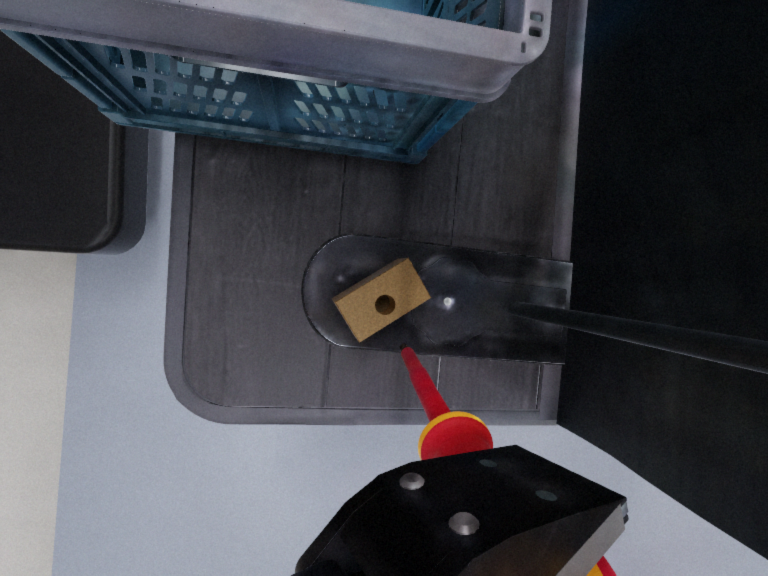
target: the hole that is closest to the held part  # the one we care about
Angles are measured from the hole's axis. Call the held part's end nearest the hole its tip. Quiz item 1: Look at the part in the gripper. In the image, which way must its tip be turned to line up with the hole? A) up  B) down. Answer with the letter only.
B
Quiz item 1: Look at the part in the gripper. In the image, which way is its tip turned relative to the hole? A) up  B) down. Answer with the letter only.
A
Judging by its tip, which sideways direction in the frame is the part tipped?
Right
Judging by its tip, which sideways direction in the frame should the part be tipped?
Left
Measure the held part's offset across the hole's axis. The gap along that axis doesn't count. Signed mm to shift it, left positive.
10 mm
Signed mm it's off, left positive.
-10 mm
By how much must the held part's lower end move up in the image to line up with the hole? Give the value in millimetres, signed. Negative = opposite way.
24
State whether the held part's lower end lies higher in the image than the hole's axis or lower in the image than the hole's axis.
Lower
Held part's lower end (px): (402, 344)
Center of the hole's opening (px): (385, 304)
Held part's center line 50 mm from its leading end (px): (419, 377)
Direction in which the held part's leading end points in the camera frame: [-0.12, -0.19, 0.97]
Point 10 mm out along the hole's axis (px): (388, 306)
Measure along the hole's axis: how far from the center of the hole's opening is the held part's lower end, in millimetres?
Hard to tell from nearly end-on: roughly 0 to 26 mm. A side view would settle it.
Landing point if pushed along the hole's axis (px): (400, 342)
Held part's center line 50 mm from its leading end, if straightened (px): (426, 363)
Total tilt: 9°
